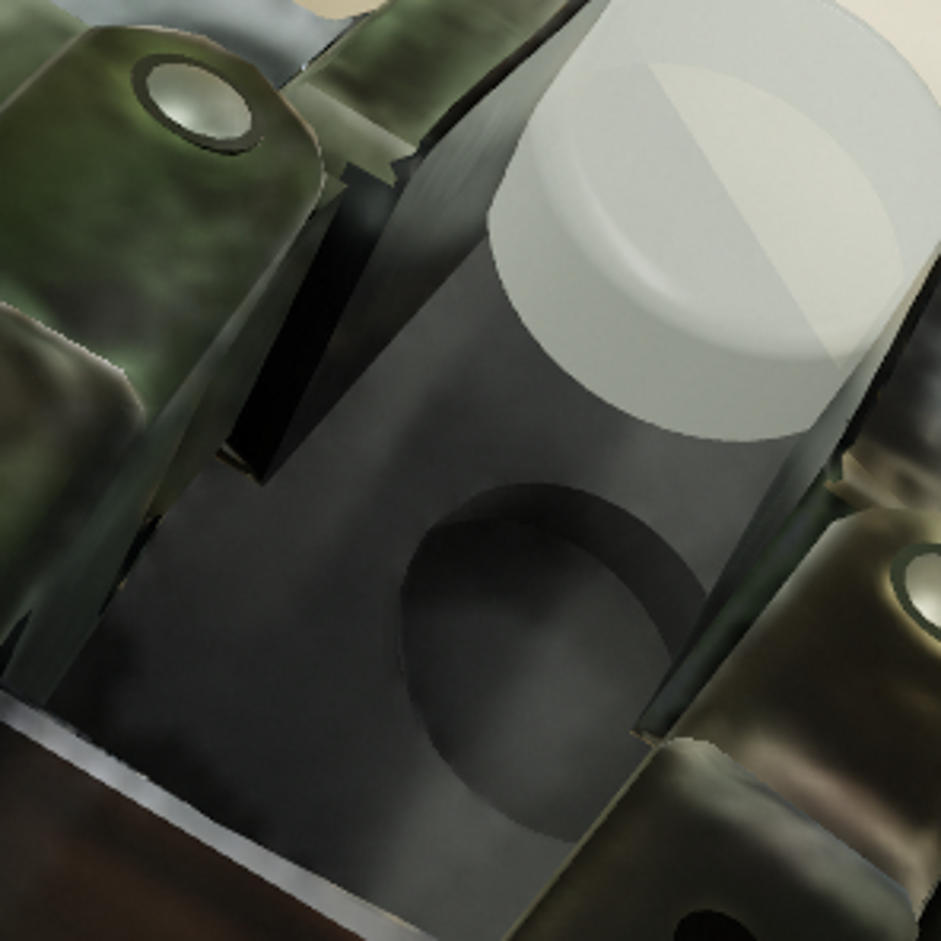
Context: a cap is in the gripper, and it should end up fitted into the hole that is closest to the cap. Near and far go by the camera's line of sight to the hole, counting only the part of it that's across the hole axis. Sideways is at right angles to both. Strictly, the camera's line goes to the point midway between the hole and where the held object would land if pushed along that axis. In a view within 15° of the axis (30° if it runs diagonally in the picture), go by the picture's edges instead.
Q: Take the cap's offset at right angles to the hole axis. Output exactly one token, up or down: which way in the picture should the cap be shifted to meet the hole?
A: down
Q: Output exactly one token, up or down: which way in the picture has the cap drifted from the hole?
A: up
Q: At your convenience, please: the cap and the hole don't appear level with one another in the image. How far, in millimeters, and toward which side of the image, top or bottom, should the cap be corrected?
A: Toward the bottom, 16 mm
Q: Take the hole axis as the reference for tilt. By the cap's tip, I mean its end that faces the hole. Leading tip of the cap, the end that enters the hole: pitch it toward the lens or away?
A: Toward the lens
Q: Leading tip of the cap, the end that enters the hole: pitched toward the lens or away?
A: Away
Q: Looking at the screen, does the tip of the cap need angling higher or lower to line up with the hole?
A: Higher
